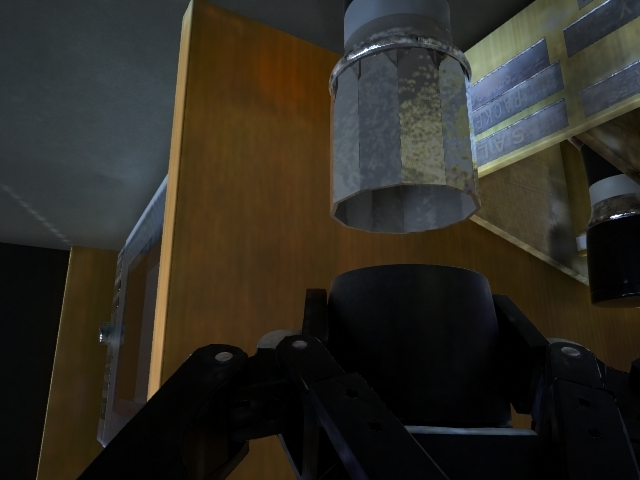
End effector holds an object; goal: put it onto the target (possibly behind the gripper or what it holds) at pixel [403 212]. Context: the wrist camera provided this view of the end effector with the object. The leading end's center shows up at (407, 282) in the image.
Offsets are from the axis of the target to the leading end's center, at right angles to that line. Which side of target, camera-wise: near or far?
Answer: Far.
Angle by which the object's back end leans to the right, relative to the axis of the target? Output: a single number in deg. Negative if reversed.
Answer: -1
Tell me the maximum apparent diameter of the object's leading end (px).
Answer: 157
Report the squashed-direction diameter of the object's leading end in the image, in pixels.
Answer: 34
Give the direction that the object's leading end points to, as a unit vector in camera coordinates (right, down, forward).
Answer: [0.03, -0.95, 0.30]
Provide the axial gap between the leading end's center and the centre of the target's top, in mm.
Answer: 23.2
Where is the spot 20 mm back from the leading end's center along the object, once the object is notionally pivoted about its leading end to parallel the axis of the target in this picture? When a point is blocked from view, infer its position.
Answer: (410, 343)
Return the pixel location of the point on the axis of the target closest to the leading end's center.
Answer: (407, 279)
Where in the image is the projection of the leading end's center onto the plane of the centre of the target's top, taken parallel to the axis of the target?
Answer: (403, 216)
